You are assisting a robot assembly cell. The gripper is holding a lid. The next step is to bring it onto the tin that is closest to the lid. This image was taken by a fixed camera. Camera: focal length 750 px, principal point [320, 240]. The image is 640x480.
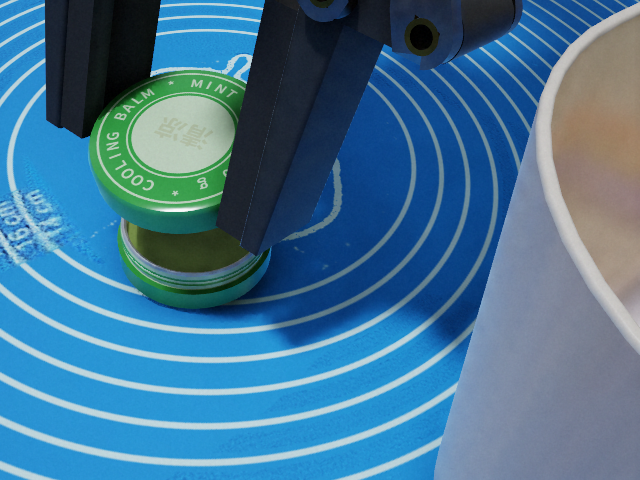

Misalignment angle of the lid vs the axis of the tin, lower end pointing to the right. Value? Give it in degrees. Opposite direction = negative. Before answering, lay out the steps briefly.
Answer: Lower end at [188, 157]
10 mm back along its center line: [182, 130]
If it were straight, that would be at [187, 126]
The difference has a component of 5.0 px to the left
At about 4.25 px/mm, that's 5.0 / 4.25 = 1.2 mm
Its upper end leans asin(1.2 / 10) = 7° that way, so its lower end points to the right
Answer: +7

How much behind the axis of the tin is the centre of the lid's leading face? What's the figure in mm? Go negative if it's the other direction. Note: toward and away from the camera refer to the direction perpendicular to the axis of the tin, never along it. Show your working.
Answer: Lower end at [188, 157], tin at [195, 218]
Gap along the axis ≈ 28.3 mm
Pushed straight on, it lands at [191, 232]
Its miss has a component of 13.5 px toward the viewer
Scale that way ≈ 2.66 px/mm
Offset = 13.5 / 2.66 = 5.1 mm
Answer: -5.1

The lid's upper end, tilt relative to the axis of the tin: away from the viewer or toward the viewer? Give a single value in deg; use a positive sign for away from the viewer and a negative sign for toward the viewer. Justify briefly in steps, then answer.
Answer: If it were straight, the lid would be seen about 47° from end-on
It's seen about 41° from end-on
Its upper end leans 47 - 41 = 6° toward the viewer, so its lower end points away from the viewer
Answer: -6

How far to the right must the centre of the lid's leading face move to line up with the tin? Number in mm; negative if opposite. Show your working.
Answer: Lower end at [188, 157], tin at [195, 218]
Gap along the axis ≈ 28.3 mm
Pushed straight on, it lands at [191, 232]
Its miss has a component of 4.1 px to the left
Scale that way ≈ 3.62 px/mm
Offset = 4.1 / 3.62 = 1.1 mm
Answer: +1.1
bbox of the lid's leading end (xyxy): [95, 90, 281, 234]
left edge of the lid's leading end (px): [94, 166]
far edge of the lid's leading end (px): [185, 90]
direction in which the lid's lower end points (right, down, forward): [0.00, 0.55, 0.83]
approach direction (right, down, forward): [-0.10, 0.65, 0.75]
